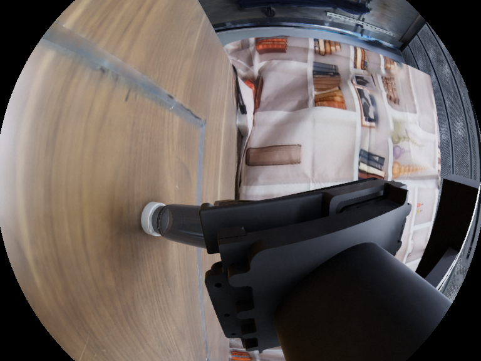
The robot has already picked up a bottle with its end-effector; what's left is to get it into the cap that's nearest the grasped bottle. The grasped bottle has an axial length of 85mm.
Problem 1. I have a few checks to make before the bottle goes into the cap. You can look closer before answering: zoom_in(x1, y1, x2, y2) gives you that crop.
zoom_in(120, 170, 220, 270)
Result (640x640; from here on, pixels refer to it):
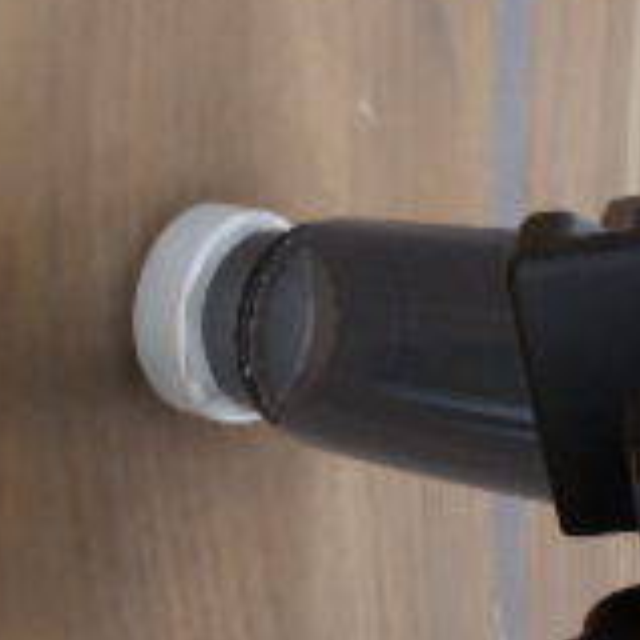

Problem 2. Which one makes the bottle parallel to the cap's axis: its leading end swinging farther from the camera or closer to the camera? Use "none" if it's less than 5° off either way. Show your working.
If it were straight, the bottle would be seen about 53° from end-on
It's seen about 43° from end-on
Its rear end leans 53 - 43 = 10° closer to the camera, so its leading end points farther from the camera
Answer: Closer

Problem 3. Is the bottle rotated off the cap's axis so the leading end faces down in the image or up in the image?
Down
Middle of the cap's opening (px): [253, 318]
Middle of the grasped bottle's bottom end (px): [272, 321]
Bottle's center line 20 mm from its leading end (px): [362, 338]
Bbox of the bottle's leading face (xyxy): [201, 228, 336, 413]
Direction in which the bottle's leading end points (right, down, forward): [-0.93, 0.02, 0.36]
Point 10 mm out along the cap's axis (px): [301, 329]
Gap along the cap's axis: 4.0 mm
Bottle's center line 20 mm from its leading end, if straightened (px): [374, 344]
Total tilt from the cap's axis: 10°
